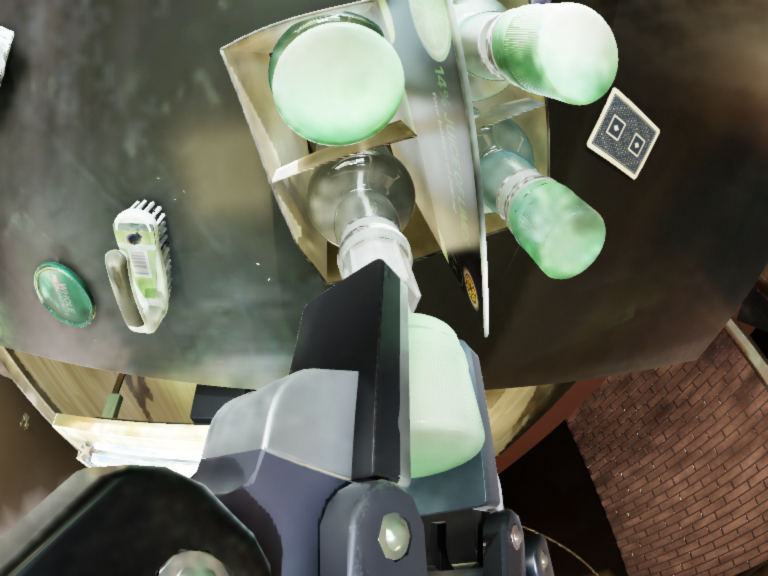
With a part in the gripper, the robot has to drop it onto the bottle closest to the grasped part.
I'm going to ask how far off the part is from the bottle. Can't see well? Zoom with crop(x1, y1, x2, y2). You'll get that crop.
crop(180, 200, 550, 570)
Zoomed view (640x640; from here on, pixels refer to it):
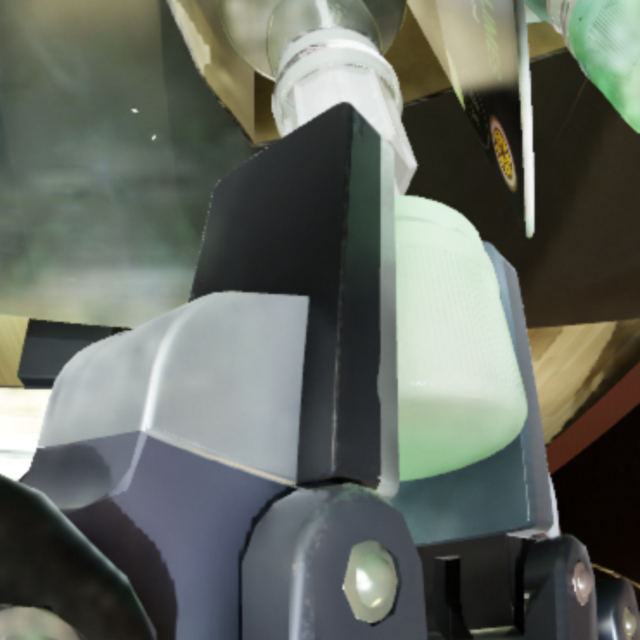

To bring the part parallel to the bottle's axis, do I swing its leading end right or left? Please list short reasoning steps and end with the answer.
Leading end at (380,268)
20 mm back along its center line: (399,422)
If it were straight, that would be at (417,420)
The difference has a component of 17.4 px left
At about 10.11 px/mm, that's 17.4 / 10.11 = 1.7 mm
Its back end leans asin(1.7 / 20) = 5° that way, so its leading end points right
So: left

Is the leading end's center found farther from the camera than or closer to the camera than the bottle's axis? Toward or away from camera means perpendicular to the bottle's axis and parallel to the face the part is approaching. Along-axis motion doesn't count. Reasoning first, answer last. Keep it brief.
Leading end at (380,268), bottle at (354,177)
Gap along the axis ≈ 25.9 mm
Pushed straight on, it lands at (348,136)
Its miss has a component of 42.2 px closer to the camera
Scale that way ≈ 4.81 px/mm
Offset = 42.2 / 4.81 = 8.8 mm
So: closer
